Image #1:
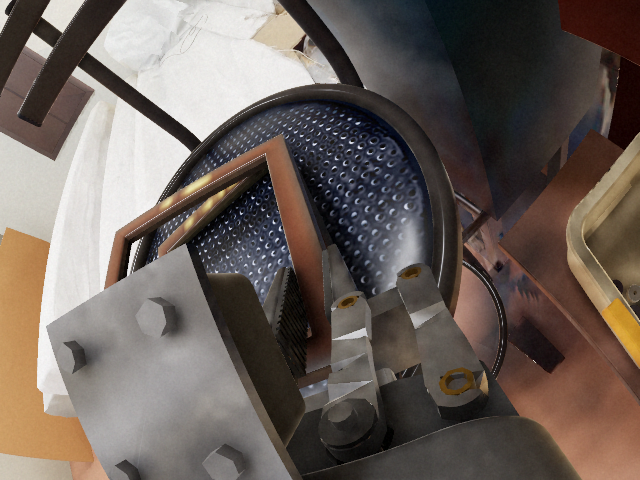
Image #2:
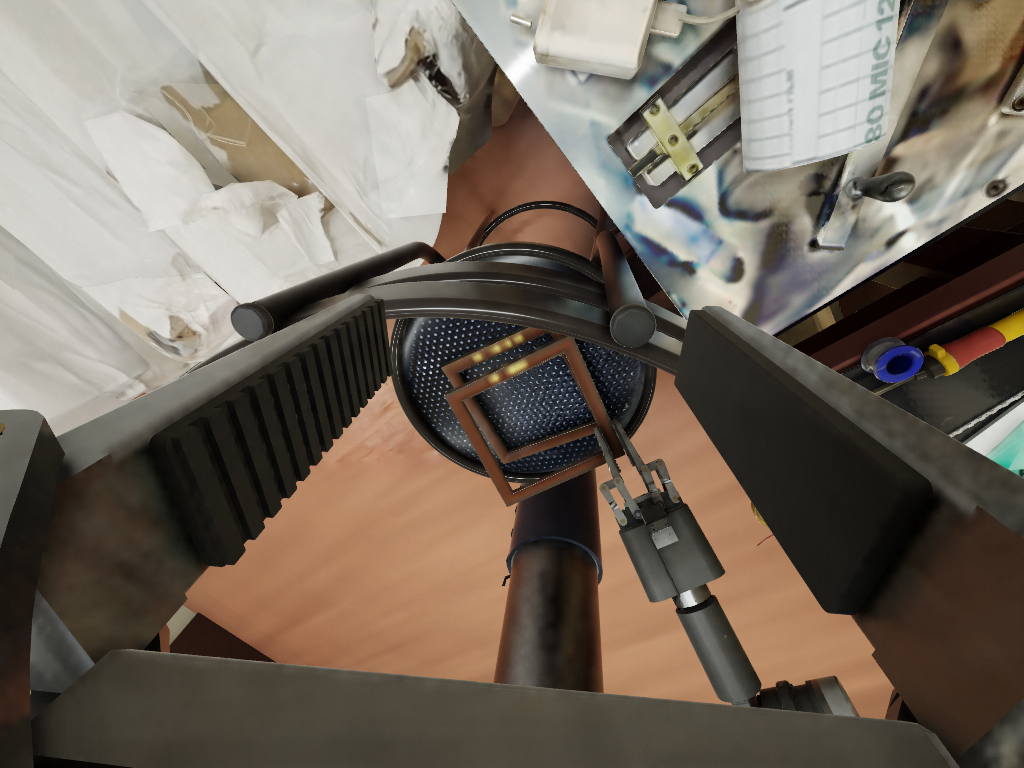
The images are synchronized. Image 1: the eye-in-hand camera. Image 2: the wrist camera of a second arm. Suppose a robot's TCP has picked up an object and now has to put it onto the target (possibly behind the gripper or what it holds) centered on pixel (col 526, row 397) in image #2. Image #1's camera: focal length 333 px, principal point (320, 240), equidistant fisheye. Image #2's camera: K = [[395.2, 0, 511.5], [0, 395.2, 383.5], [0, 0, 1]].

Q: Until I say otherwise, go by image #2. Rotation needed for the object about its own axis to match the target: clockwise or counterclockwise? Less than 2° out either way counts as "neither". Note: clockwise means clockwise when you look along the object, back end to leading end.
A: neither
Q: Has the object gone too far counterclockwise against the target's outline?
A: No
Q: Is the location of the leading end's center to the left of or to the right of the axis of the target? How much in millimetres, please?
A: 18.9 mm right
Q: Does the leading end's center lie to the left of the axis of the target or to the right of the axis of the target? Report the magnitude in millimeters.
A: 18.9 mm right
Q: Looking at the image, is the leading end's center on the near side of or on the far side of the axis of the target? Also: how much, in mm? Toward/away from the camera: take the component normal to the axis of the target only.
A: 13.5 mm to the far side
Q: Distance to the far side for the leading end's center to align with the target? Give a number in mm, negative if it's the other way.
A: -13.5
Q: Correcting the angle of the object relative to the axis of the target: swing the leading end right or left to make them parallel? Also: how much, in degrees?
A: 8° right
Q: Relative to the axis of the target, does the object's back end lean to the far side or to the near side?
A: near side
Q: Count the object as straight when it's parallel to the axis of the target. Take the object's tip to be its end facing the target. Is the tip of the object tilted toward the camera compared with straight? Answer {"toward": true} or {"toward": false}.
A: {"toward": false}
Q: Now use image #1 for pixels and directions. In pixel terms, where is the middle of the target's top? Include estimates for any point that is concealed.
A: (222, 275)
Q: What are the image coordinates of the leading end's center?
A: (197, 281)
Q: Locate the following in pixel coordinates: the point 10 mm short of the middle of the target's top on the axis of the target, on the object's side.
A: (213, 271)
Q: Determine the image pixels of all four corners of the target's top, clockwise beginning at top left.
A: (157, 247), (278, 135), (363, 328), (176, 421)
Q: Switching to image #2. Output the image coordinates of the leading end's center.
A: (536, 422)
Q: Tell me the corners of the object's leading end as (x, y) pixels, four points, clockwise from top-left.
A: (445, 392), (570, 332), (622, 449), (506, 501)
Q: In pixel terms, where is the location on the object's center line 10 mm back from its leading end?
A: (537, 424)
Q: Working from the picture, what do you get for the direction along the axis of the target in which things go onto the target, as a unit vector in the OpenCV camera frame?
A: [0.14, -0.46, 0.88]
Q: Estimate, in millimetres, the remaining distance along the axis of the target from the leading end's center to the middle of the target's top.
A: 34.7 mm
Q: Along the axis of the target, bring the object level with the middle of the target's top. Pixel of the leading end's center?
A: (538, 408)
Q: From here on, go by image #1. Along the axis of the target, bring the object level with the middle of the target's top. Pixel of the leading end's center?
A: (234, 294)
